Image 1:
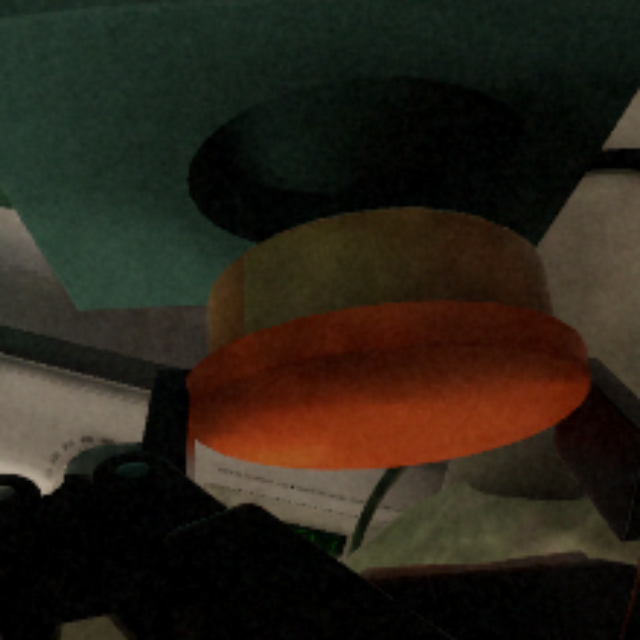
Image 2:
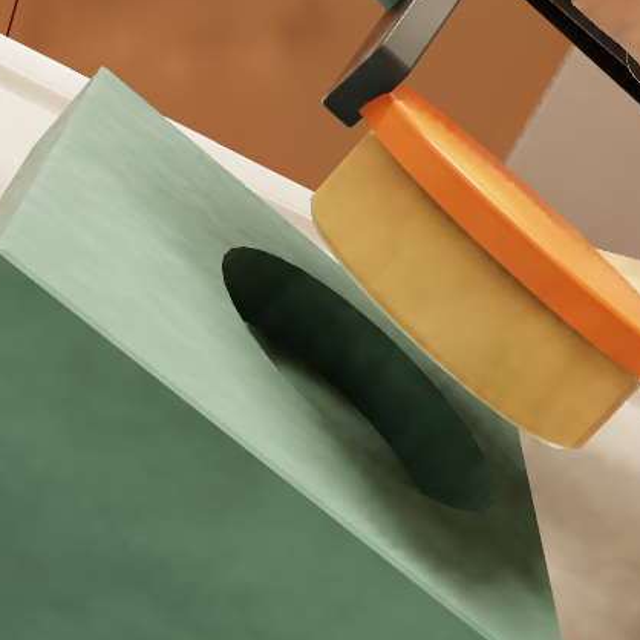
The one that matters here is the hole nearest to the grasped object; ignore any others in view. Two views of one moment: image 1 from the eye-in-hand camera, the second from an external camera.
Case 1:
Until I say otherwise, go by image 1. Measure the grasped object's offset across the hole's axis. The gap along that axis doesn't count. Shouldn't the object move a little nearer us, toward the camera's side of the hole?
Yes

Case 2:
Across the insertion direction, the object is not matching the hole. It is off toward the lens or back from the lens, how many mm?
Back from the lens, 10.0 mm.

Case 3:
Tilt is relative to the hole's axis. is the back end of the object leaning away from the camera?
no
